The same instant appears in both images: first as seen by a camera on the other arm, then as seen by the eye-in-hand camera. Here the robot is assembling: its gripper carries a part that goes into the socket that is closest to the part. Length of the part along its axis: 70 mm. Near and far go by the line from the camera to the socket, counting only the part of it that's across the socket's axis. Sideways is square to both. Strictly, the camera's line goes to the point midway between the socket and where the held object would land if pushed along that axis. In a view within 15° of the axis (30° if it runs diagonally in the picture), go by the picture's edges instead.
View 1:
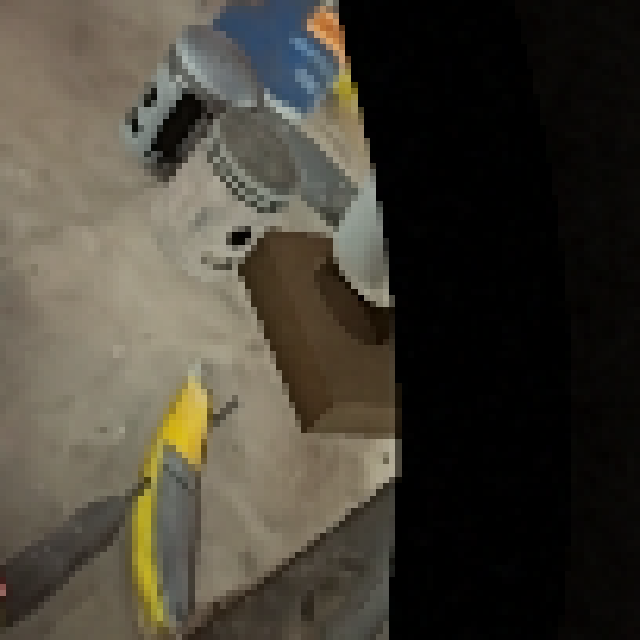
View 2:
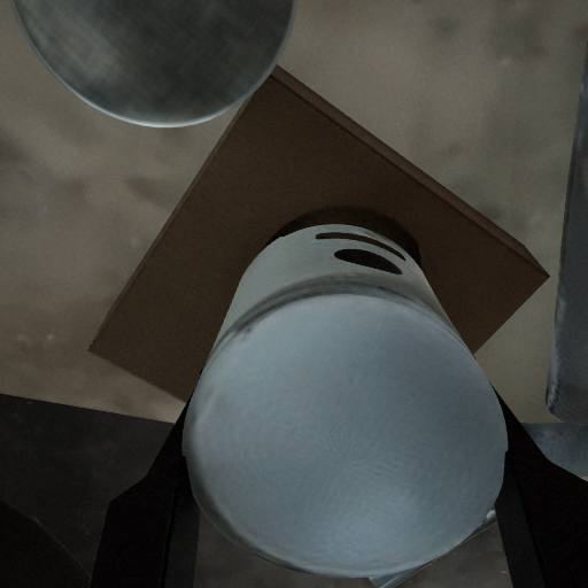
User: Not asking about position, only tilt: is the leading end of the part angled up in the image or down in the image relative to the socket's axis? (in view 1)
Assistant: down
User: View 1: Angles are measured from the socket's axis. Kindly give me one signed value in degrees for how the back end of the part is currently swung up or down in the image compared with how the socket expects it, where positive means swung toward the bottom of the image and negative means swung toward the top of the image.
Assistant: -9°
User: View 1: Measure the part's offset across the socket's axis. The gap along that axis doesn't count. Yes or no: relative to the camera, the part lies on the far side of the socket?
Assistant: No
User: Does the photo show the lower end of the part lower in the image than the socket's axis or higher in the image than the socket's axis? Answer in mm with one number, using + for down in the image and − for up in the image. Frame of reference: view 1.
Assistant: -3.3
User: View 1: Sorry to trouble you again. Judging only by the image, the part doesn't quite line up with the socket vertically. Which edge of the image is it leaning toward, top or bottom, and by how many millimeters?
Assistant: Top, 3.3 mm
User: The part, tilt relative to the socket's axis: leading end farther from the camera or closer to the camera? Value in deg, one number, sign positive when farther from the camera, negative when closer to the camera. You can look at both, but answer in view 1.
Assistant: +3
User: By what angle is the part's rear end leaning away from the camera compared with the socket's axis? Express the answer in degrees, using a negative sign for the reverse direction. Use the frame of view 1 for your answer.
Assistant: -3
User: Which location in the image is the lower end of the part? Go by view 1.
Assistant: (373, 268)
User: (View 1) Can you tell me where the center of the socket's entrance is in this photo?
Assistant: (353, 299)
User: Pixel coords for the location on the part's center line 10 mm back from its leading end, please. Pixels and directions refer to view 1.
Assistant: (382, 254)
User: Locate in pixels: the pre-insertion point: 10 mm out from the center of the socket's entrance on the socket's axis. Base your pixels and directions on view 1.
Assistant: (364, 287)
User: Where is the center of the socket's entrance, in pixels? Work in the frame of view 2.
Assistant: (337, 292)
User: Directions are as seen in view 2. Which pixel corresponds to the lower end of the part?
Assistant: (330, 321)
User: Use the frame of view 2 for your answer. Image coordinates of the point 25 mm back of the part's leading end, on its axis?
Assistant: (333, 359)
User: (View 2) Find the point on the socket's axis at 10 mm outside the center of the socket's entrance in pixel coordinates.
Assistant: (340, 307)
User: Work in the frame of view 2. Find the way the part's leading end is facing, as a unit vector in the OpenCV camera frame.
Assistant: [0.02, -0.32, 0.95]
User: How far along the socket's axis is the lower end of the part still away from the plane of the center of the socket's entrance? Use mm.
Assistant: 24.7 mm
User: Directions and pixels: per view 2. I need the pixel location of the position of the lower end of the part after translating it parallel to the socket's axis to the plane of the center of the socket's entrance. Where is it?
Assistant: (325, 282)
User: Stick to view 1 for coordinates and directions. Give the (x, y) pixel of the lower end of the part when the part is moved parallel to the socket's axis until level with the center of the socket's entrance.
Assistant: (346, 297)
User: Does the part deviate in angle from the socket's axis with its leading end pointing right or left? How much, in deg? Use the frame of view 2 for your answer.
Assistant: 0°
